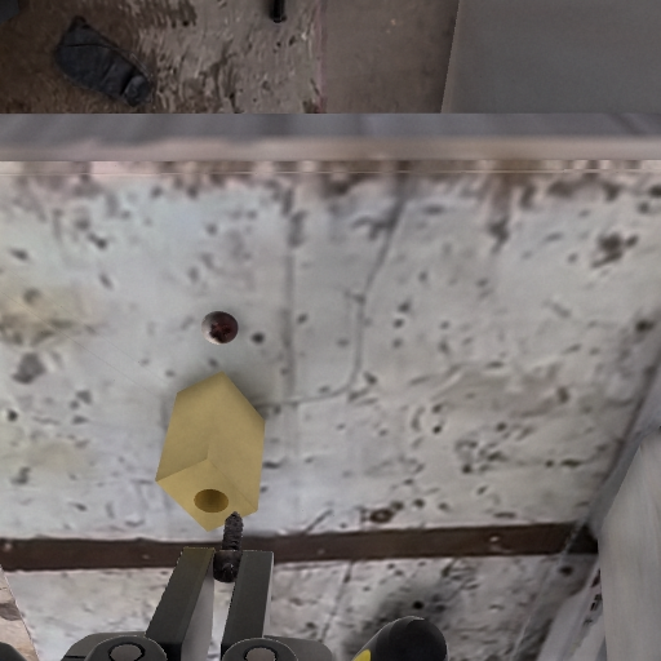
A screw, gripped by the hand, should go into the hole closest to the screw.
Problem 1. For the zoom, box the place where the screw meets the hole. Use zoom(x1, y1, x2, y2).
zoom(190, 470, 320, 600)
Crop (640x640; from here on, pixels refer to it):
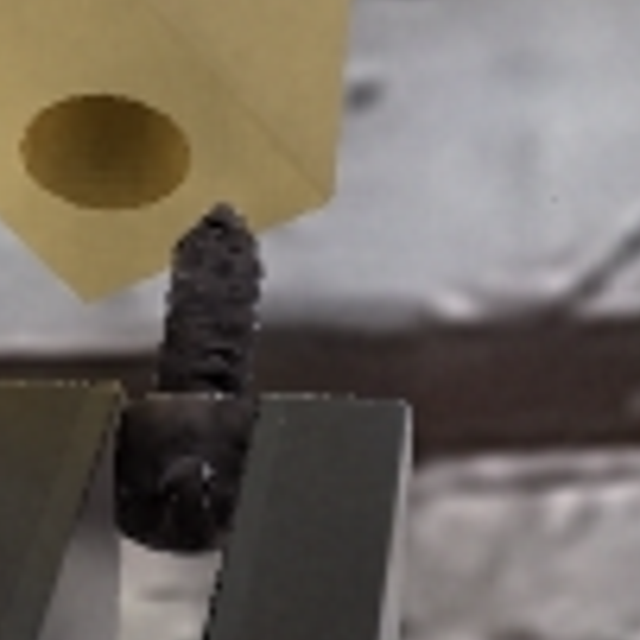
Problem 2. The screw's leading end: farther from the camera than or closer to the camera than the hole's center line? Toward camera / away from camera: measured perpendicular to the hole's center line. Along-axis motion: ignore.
closer
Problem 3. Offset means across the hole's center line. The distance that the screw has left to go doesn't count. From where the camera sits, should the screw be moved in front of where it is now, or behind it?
behind
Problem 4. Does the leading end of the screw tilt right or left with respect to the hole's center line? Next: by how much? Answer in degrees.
0°
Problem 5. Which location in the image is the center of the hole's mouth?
(105, 153)
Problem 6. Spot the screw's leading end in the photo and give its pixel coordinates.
(221, 211)
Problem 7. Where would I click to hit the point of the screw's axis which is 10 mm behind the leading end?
(199, 383)
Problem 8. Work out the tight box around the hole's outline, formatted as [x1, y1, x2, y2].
[20, 94, 190, 210]
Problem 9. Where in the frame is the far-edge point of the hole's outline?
(98, 210)
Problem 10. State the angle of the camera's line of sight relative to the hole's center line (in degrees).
49
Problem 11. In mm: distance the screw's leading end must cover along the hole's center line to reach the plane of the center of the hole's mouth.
4.6 mm
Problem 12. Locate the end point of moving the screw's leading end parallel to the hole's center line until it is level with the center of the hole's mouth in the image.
(230, 136)
